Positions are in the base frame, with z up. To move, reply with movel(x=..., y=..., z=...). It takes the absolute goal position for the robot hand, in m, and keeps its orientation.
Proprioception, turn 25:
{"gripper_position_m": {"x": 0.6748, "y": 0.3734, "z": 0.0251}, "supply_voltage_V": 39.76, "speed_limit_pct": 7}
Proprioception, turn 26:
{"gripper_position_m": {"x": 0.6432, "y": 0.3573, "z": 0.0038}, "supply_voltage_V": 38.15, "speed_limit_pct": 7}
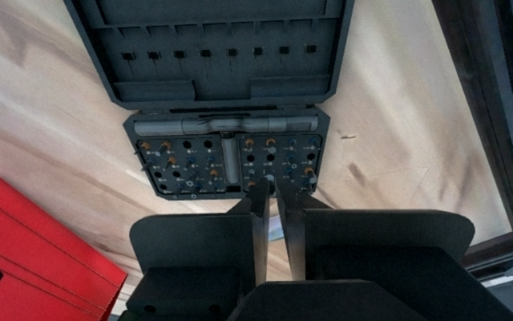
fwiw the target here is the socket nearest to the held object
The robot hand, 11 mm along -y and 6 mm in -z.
movel(x=0.6432, y=0.3463, z=-0.0022)
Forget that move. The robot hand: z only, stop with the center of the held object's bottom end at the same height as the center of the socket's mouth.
movel(x=0.6432, y=0.3573, z=-0.0208)
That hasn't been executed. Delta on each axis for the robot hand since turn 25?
{"x": -0.0316, "y": -0.0161, "z": -0.0213}
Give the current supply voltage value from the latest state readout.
38.15 V
